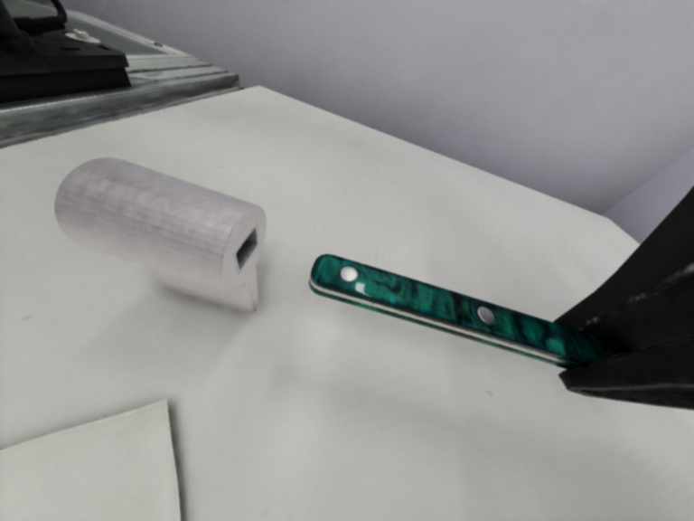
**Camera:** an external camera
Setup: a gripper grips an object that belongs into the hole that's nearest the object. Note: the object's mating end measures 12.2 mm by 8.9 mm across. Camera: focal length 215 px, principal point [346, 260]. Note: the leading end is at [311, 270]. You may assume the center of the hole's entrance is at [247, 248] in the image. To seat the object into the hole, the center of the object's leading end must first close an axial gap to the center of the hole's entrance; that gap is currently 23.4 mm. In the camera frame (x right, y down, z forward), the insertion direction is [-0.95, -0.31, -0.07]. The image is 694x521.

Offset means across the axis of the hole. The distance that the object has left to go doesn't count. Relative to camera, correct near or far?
Far

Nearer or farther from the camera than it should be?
nearer

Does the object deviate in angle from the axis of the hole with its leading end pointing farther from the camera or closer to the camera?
farther

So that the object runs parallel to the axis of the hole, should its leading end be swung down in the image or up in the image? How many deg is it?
up, 0.8°

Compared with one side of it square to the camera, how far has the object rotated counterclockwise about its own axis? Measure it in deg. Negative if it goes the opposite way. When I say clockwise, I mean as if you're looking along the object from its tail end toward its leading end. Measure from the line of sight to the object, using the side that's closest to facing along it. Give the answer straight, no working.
-33.9

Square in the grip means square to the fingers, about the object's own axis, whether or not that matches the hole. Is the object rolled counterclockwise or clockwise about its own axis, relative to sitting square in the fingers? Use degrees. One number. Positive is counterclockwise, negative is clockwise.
5.1
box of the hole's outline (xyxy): [235, 226, 257, 271]
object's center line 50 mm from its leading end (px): [453, 314]
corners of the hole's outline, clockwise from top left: [255, 226], [257, 244], [239, 271], [235, 253]
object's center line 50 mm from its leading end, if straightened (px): [450, 314]
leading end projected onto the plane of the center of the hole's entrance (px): [241, 248]
